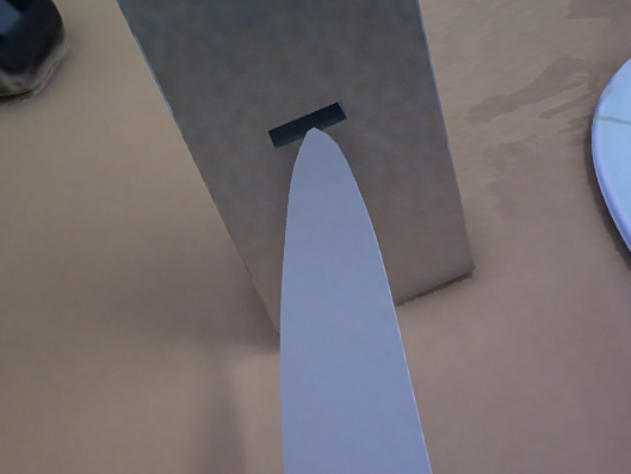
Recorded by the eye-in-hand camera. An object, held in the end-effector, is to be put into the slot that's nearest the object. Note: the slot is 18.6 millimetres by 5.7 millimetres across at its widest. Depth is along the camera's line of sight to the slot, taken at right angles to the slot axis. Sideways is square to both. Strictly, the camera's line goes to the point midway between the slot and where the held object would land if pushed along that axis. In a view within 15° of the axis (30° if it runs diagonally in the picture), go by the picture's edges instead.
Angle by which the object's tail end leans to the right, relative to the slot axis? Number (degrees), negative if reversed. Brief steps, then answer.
Leading end at [312, 129]
50 mm back along its center line: [334, 291]
If it were straight, that would be at [393, 281]
The difference has a component of 56.8 px to the left
At about 5.65 px/mm, that's 56.8 / 5.65 = 10.1 mm
Its tail end leans asin(10.1 / 50) = 12° that way, so its leading end points to the right
Answer: -12
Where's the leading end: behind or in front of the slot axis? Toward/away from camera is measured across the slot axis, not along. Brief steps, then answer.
Leading end at [312, 129], slot at [308, 125]
Gap along the axis ≈ 15.6 mm
Pushed straight in, it lands at [292, 92]
Its miss has a component of 35.8 px toward the viewer
Scale that way ≈ 3.58 px/mm
Offset = 35.8 / 3.58 = 10.0 mm
Answer: In front
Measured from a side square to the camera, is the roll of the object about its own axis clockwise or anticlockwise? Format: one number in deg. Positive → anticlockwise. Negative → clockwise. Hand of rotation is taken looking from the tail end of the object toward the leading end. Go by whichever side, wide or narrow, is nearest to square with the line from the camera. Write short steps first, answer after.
Across its leading end, its midline runs from [306, 132] to [318, 127]
Square to the camera, that would run from [305, 130] to [319, 128]
So it's rolled about 19° anticlockwise
Answer: 19
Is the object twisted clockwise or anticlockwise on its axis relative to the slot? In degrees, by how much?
Anticlockwise, 9°
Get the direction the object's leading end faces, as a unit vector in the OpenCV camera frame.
[-0.10, -0.68, 0.72]
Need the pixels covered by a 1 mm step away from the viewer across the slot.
3.5
